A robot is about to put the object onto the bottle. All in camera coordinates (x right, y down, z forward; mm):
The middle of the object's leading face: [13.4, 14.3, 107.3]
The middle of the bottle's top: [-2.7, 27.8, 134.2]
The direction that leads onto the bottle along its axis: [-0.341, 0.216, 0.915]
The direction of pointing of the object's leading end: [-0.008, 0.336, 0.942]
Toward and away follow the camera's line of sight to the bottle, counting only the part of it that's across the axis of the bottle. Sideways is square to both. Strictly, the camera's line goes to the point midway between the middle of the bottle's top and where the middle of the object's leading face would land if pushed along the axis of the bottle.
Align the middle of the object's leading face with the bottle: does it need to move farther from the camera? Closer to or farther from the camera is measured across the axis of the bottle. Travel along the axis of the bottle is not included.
no
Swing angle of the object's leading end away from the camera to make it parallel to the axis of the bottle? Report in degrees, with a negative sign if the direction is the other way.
-18
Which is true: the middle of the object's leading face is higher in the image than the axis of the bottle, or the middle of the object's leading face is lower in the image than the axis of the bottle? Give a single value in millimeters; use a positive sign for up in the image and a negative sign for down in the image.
6.0
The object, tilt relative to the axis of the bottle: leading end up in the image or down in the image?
down
